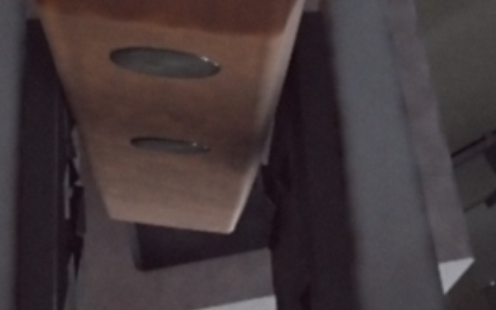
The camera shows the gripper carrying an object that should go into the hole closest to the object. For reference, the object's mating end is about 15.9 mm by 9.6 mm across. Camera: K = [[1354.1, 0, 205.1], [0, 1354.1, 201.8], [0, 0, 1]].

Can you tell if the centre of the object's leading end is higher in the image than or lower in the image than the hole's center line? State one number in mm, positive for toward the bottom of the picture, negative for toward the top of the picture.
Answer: 0
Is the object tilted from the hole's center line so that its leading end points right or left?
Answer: left
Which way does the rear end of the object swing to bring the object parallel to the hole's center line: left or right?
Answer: left
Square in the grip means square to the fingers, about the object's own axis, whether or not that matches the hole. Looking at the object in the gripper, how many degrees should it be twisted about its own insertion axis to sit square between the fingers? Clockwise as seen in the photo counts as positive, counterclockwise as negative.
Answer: -9°
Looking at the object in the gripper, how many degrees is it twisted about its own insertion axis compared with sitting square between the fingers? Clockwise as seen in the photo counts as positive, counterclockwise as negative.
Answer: 9°
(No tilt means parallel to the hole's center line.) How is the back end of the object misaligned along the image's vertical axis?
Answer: Tilted down
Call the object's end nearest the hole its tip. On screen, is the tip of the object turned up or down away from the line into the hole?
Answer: up
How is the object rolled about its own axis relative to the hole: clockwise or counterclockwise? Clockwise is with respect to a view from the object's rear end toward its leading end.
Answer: clockwise
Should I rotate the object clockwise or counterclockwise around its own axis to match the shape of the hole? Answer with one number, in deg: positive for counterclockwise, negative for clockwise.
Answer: 18
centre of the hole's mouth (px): (199, 211)
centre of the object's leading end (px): (180, 187)
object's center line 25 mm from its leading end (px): (181, 154)
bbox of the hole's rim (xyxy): [119, 152, 272, 271]
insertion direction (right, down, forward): [0.04, 0.22, 0.97]
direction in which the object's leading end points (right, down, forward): [-0.02, 0.12, 0.99]
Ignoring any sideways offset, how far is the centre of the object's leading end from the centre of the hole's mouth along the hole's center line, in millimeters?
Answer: Unclear from nearly end-on: about 7 to 25 mm. A look from the side would help.
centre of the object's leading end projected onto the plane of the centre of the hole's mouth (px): (187, 214)
